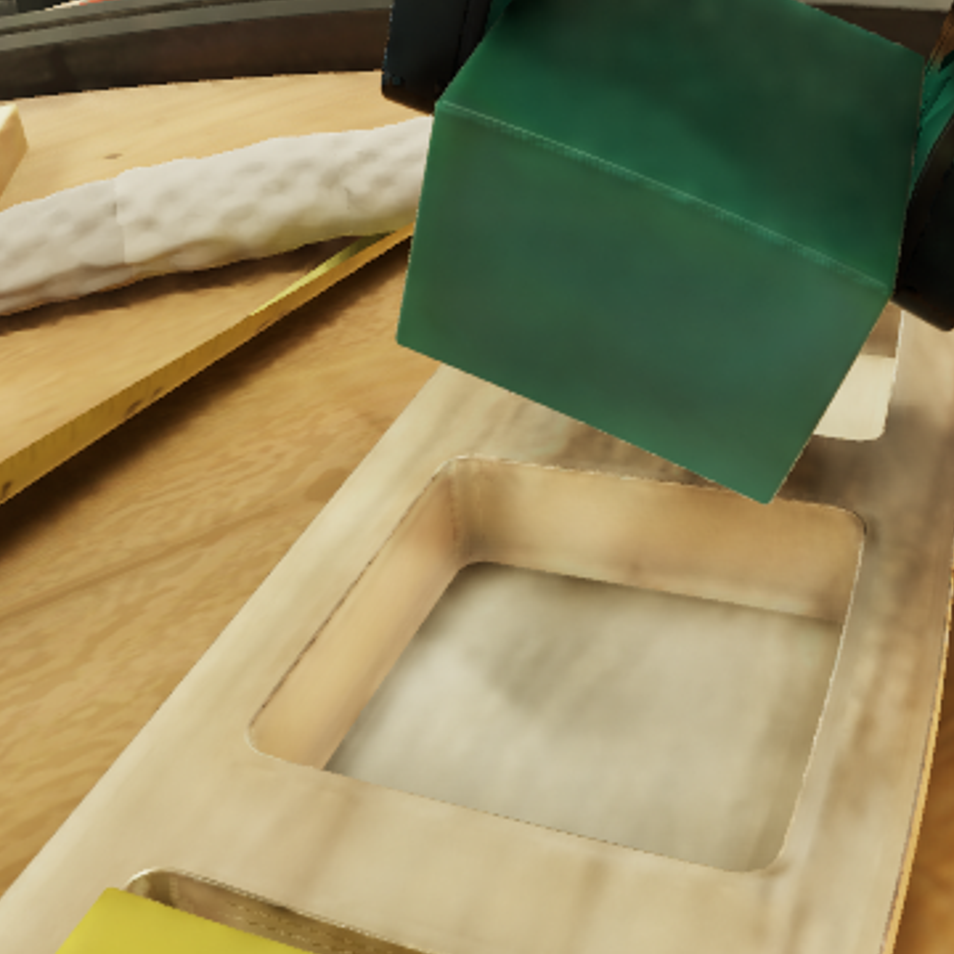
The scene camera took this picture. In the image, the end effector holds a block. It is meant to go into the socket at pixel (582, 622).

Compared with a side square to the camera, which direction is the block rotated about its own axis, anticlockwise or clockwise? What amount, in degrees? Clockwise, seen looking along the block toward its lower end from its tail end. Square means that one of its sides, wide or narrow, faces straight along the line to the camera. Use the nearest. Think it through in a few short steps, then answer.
Across its lower end, its midline runs from (464, 224) to (806, 369)
Square to the camera, that would run from (462, 227) to (807, 365)
So it's rolled about 2° clockwise
Final answer: Clockwise, 2 degrees
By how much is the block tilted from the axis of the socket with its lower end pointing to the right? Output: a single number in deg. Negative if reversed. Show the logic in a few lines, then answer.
Lower end at (636, 293)
20 mm back along its center line: (702, 108)
If it were straight, that would be at (617, 66)
The difference has a component of 76.1 px to the right
At about 12.82 px/mm, that's 76.1 / 12.82 = 5.9 mm
Its tail end leans asin(5.9 / 20) = 17° that way, so its lower end points to the left
Final answer: -17
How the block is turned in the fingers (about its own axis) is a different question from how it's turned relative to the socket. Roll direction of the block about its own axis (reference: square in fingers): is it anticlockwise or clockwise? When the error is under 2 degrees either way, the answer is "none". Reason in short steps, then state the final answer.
Across its lower end, its midline runs from (464, 224) to (806, 369)
Square in the fingers, that would run from (463, 226) to (807, 366)
So it's rolled about 1° clockwise
Final answer: none
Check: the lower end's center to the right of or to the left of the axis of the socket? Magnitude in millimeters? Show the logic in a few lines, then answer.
Lower end at (636, 293), socket at (582, 622)
Gap along the axis ≈ 13.8 mm
Pushed straight in, it lands at (643, 432)
Its miss has a component of 67.6 px to the right
Scale that way ≈ 12.0 px/mm
Offset = 67.6 / 12.0 = 5.6 mm
Final answer: Right, 5.6 mm
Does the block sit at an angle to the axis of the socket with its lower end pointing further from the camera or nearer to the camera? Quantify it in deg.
Further, 20 degrees
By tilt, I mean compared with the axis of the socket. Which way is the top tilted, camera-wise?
Toward the camera.
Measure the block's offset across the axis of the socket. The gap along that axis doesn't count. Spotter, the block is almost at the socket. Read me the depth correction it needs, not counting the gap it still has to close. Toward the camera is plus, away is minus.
+26.9 mm
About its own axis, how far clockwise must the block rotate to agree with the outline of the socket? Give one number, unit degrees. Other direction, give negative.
1
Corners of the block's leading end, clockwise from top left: (525, 127), (834, 255), (767, 511), (388, 346)
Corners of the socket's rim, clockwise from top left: (451, 453), (871, 513), (773, 882), (230, 746)
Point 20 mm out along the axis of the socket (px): (566, 382)
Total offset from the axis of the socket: 27.5 mm
